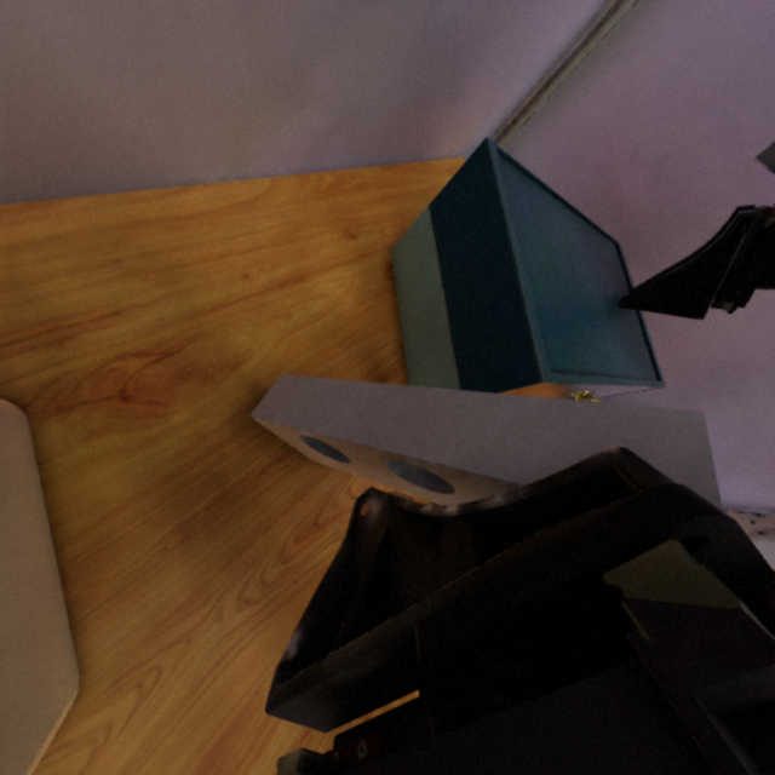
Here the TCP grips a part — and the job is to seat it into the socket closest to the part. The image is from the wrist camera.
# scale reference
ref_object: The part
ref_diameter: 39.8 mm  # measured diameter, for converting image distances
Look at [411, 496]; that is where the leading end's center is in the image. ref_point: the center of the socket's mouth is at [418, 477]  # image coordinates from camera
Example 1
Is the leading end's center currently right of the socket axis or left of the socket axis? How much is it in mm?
left, 0.5 mm
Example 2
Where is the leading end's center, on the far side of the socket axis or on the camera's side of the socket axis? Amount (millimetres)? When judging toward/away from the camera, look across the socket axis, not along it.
Unclear from this view: probably between 8.0 mm to the camera's side and 4.0 mm to the far side. A closer look or another angle would help.
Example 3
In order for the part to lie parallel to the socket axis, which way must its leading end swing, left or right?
left
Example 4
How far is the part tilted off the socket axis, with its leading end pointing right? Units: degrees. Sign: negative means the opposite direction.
8.4
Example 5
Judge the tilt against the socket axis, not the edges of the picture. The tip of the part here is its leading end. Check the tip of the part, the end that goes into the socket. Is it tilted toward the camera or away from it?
Toward the camera
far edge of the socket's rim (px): [416, 485]
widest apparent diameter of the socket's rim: 76 px
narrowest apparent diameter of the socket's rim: 18 px
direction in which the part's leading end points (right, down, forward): [0.52, -0.77, 0.37]
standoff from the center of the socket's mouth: 11.7 mm
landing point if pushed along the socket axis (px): [418, 475]
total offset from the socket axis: 3.9 mm
